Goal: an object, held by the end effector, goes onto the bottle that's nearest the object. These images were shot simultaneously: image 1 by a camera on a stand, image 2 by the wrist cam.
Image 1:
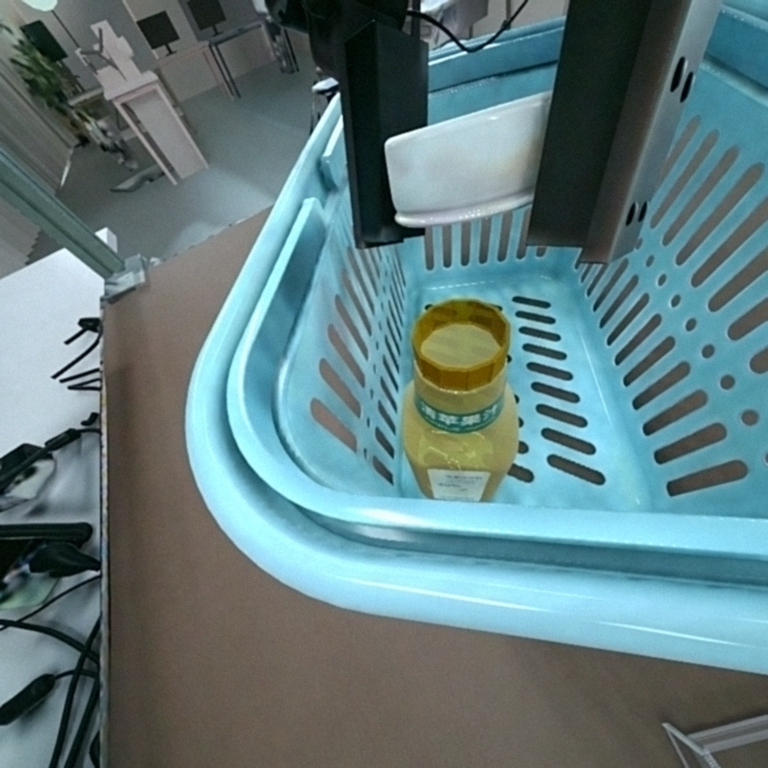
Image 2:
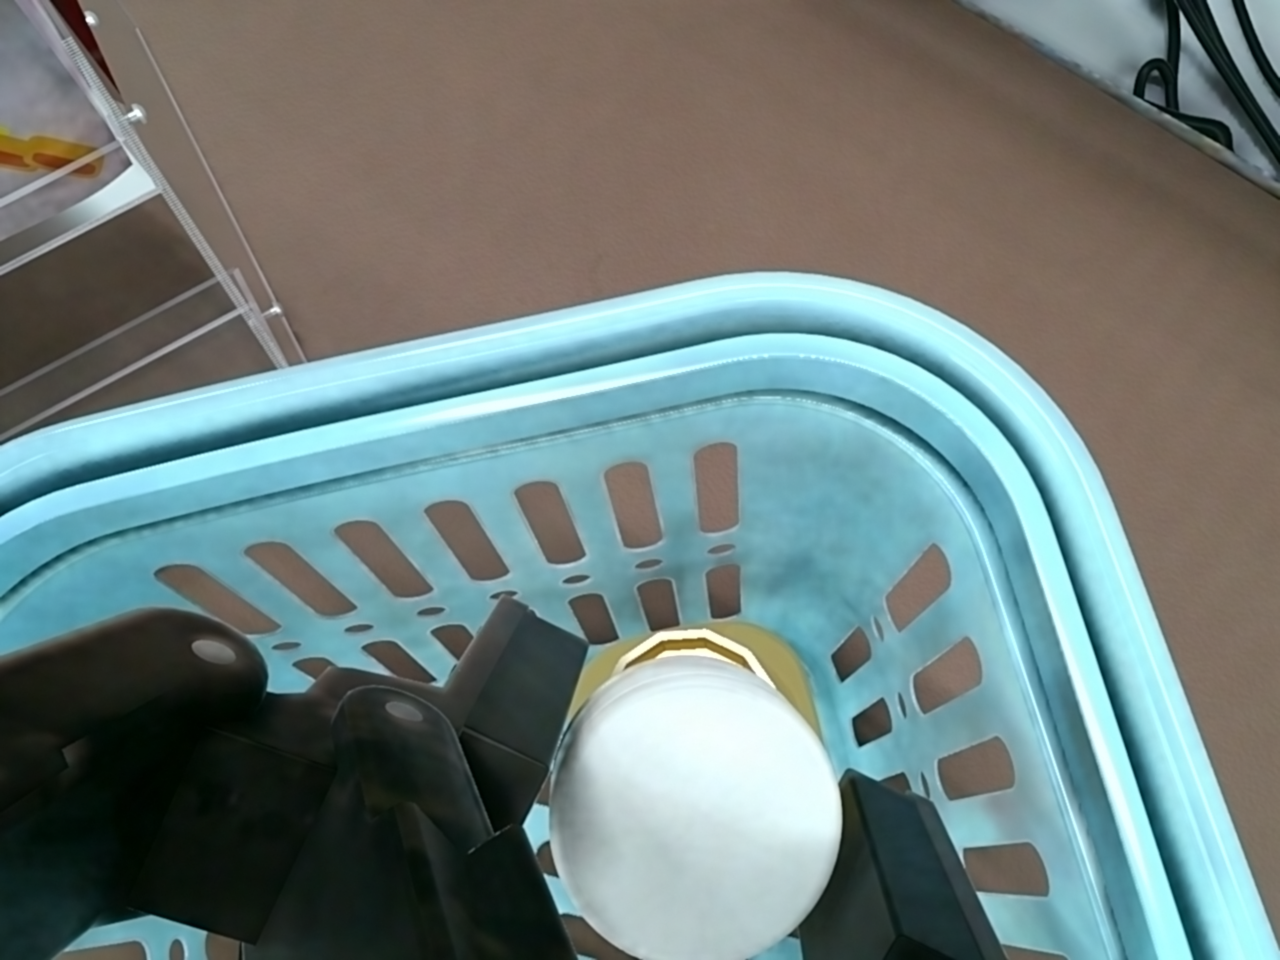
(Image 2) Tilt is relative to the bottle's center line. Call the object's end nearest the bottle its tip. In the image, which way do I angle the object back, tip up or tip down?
Tip down
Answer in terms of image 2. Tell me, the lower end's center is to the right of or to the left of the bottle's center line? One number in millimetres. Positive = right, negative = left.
0.4
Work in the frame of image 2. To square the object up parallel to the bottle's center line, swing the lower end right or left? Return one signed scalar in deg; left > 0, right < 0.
-6.4
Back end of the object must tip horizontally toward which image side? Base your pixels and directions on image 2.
Left
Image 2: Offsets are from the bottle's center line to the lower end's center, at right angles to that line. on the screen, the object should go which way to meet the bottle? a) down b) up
b
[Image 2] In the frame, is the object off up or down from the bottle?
down
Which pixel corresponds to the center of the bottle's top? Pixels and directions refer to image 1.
(459, 331)
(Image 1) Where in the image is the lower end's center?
(468, 203)
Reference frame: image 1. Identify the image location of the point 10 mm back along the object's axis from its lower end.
(467, 155)
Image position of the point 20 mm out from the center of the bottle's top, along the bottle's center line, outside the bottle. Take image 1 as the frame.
(461, 284)
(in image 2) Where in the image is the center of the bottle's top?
(688, 719)
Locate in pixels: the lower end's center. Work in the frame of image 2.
(685, 790)
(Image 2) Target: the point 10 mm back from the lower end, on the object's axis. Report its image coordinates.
(692, 808)
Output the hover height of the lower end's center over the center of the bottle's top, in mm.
34.7
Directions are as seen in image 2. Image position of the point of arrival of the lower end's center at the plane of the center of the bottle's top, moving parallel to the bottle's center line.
(692, 800)
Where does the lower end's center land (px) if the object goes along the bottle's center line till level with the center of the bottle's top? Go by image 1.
(464, 302)
